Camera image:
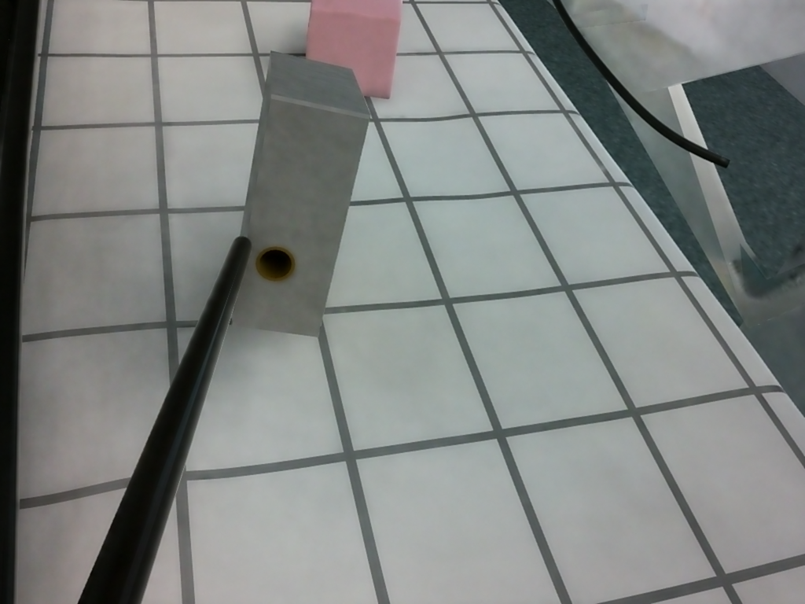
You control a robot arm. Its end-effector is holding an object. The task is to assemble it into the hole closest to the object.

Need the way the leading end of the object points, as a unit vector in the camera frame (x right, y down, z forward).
[-0.03, -0.48, 0.87]
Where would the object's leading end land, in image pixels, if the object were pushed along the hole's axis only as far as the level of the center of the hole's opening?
(243, 231)
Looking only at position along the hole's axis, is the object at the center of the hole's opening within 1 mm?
No
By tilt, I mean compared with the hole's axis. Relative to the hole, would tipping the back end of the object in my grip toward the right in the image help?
Yes
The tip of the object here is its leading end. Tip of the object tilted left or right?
Right
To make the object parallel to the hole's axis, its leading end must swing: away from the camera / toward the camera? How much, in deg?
Toward, 0.5°
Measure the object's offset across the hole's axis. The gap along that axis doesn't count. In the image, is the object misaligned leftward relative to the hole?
Yes
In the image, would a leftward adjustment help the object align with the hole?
No
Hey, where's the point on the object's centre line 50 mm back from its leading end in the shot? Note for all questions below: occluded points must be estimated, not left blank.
(190, 386)
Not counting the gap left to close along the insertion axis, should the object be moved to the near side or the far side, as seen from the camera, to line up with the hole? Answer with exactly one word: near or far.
far
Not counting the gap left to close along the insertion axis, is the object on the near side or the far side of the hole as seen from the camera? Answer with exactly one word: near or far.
near
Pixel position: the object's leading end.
(242, 243)
